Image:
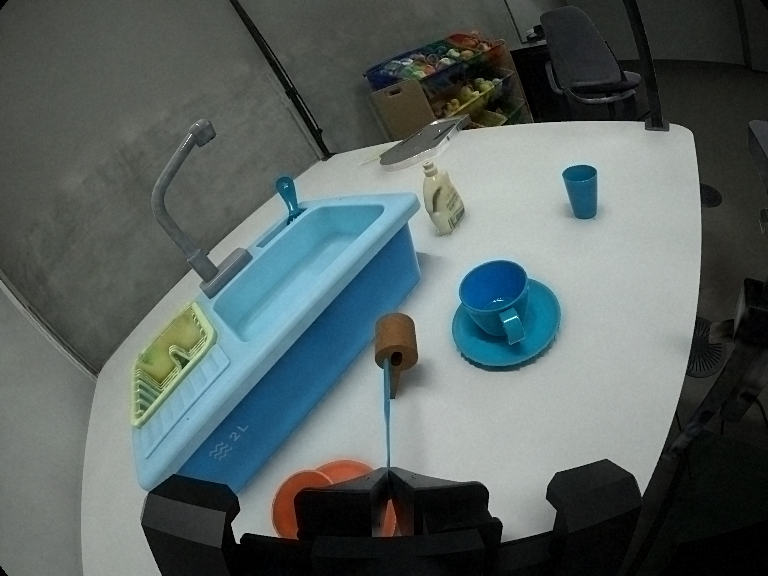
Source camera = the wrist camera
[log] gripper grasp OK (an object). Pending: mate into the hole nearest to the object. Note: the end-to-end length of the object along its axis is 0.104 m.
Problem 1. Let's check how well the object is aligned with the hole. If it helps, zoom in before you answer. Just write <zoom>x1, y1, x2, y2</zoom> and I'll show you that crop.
<zoom>330, 310, 430, 410</zoom>
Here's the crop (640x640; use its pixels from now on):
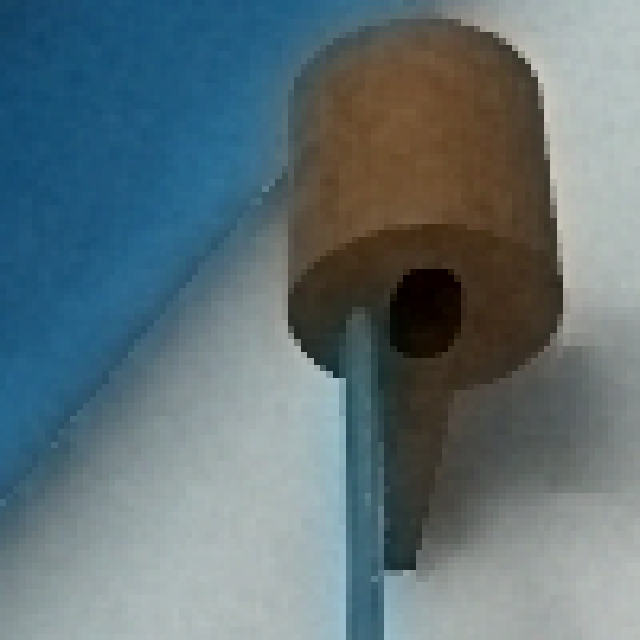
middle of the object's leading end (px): (358, 318)
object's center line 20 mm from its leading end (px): (361, 461)
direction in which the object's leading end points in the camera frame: [-0.01, -0.63, 0.78]
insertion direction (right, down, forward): [-0.02, -0.63, 0.78]
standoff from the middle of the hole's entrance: 2 mm
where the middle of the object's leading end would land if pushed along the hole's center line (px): (358, 307)
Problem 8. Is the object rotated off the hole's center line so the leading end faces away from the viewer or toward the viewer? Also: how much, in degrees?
0.3 degrees toward
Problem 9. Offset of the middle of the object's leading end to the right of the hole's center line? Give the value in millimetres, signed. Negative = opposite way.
-8
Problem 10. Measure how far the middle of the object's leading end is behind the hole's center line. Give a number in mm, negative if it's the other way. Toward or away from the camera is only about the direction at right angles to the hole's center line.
-2
